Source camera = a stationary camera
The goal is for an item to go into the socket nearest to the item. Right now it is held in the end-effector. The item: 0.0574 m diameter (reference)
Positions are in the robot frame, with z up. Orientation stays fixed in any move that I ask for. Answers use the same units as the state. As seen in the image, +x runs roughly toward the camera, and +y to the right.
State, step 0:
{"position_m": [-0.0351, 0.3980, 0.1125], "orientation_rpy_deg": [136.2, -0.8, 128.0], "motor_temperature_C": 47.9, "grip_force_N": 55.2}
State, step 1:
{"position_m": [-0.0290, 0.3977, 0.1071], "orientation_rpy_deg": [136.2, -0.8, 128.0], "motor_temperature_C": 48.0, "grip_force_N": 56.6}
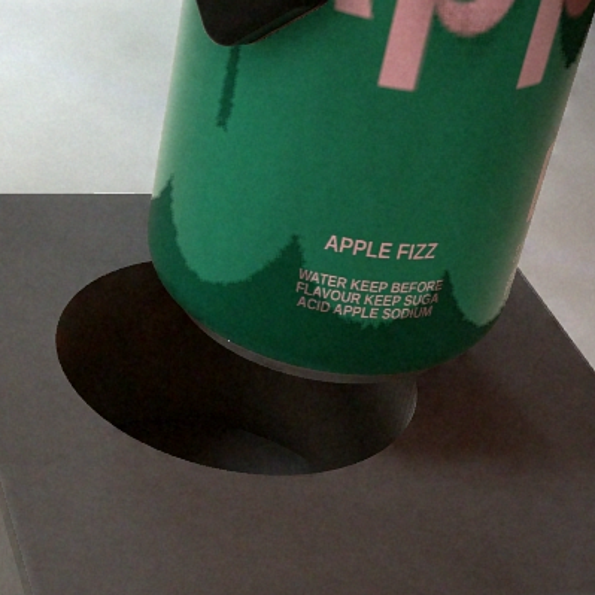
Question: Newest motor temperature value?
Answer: 48.0 C
